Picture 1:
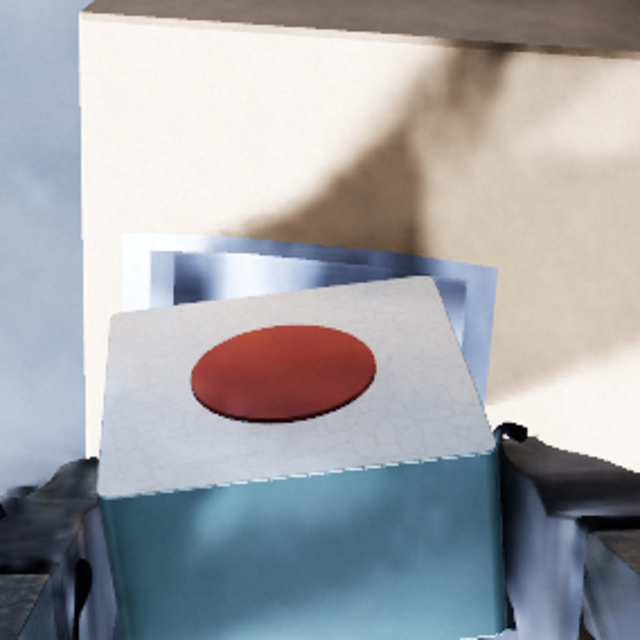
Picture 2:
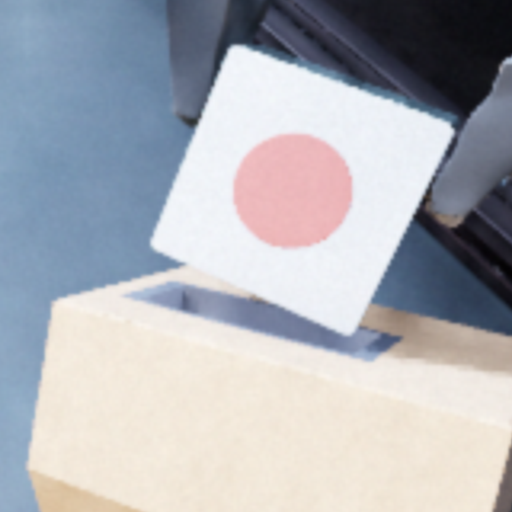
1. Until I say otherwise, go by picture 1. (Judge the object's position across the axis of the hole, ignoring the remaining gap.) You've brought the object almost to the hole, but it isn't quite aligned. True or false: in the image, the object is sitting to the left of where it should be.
True
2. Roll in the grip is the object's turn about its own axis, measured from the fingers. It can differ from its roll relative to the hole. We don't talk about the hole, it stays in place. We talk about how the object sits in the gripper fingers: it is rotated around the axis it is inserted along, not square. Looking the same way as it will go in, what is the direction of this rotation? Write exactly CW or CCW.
CCW
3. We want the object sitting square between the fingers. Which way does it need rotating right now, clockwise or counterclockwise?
It needs rotating clockwise, by 4.7°.
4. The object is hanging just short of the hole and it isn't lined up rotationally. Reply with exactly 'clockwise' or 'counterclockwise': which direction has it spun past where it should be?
counterclockwise
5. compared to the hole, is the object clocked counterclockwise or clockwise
counterclockwise
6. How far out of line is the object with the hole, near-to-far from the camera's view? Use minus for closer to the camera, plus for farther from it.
+1 mm
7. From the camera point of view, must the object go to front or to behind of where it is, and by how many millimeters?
To front, 1 mm
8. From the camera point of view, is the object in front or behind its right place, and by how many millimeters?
Behind, 1 mm
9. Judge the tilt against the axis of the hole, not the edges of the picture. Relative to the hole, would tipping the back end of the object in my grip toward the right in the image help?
No
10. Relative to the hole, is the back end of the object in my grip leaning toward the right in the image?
Yes
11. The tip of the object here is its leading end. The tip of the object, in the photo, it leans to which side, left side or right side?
left
